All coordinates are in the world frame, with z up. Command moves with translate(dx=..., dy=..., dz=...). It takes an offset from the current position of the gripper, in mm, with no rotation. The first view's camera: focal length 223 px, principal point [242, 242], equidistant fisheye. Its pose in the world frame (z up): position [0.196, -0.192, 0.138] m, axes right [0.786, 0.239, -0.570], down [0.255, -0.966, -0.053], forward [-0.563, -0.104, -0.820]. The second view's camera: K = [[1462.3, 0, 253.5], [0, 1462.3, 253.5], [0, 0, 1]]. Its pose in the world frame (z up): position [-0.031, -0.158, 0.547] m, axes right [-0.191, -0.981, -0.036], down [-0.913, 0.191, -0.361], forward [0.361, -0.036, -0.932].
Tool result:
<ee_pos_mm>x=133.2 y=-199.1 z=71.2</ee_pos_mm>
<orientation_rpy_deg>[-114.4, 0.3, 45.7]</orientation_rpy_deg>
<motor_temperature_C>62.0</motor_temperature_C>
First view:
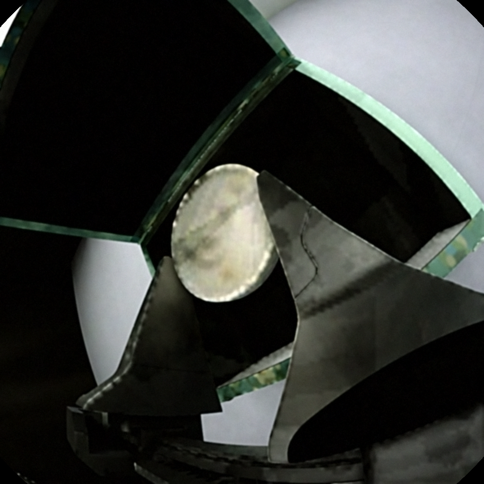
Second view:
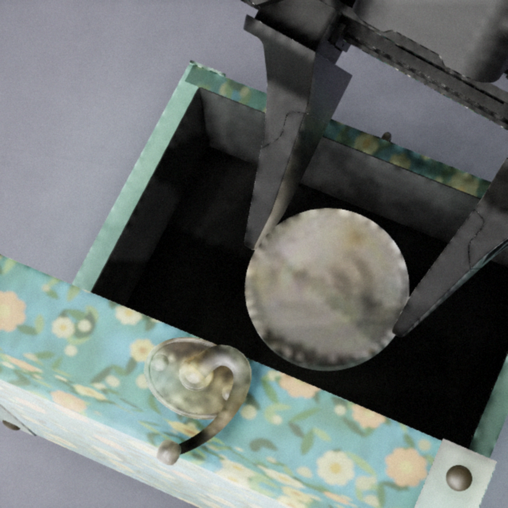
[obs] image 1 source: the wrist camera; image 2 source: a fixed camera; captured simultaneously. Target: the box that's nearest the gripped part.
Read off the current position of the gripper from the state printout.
x=133.2 y=-199.1 z=71.2

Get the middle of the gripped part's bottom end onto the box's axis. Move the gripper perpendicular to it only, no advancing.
translate(dx=9.1, dy=1.7, dz=0.0)

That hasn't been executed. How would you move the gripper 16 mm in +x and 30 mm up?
translate(dx=16.0, dy=0.0, dz=30.0)
